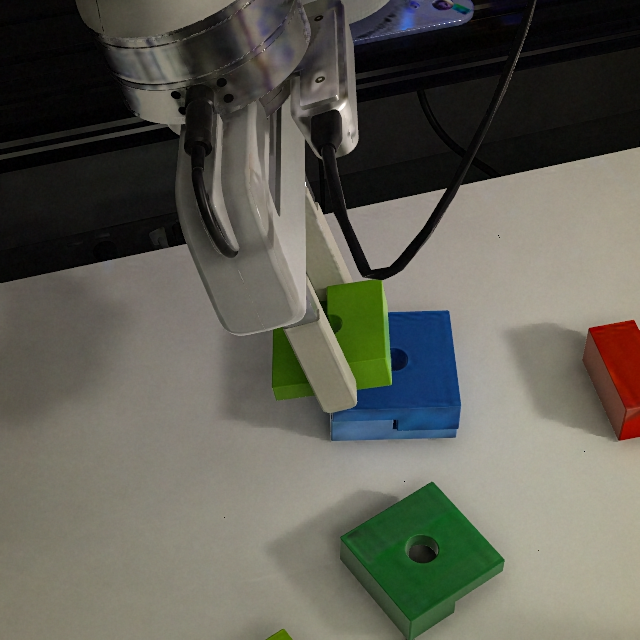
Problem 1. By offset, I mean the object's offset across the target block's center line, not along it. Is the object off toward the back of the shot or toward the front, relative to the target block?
Toward the front
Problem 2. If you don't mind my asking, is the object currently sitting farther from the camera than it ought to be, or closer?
closer
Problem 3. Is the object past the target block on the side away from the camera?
No
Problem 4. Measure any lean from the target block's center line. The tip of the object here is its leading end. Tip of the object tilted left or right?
Right
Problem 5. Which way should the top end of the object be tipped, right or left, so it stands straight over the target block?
It should be tipped right.
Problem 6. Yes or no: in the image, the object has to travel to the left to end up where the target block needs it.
No
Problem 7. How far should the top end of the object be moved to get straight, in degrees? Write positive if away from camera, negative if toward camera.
-5°
